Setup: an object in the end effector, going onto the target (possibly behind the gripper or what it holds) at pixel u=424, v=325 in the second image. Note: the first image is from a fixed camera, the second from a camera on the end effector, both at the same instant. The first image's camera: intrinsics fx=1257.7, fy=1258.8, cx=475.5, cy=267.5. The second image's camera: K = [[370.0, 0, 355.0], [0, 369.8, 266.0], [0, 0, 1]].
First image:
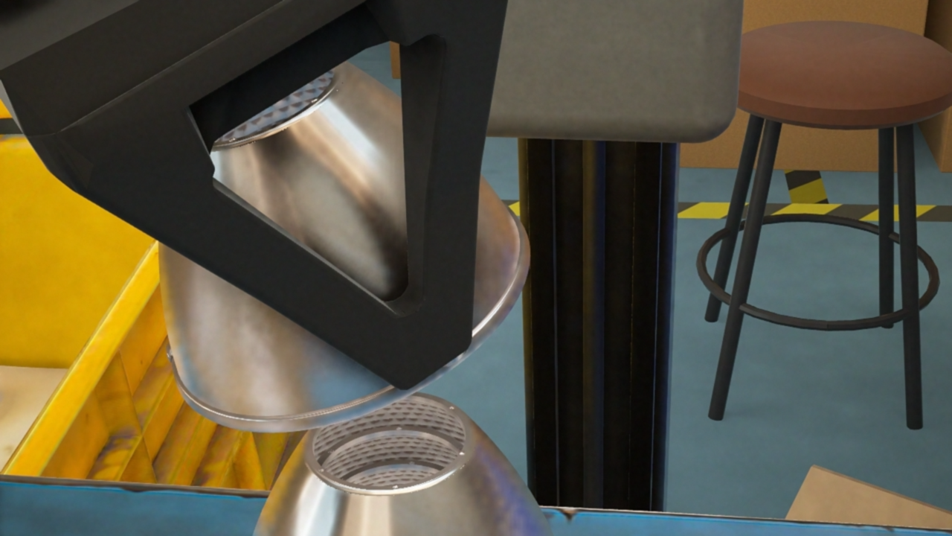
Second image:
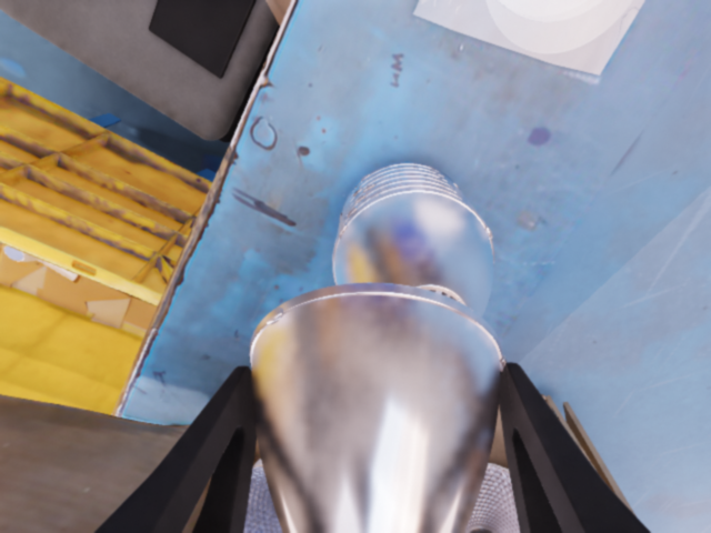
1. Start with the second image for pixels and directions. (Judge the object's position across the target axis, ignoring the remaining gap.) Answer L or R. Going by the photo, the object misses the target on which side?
L
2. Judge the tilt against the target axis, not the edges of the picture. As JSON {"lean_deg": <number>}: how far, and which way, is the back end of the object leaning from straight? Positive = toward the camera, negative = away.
{"lean_deg": -16}
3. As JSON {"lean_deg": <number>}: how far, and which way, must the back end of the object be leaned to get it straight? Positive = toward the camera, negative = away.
{"lean_deg": 16}
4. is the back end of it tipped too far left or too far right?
left
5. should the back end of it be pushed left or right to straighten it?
right
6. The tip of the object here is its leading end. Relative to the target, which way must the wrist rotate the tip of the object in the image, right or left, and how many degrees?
Left, 3 degrees
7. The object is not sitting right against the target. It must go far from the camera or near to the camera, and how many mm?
Far from the camera, by 2.4 mm.
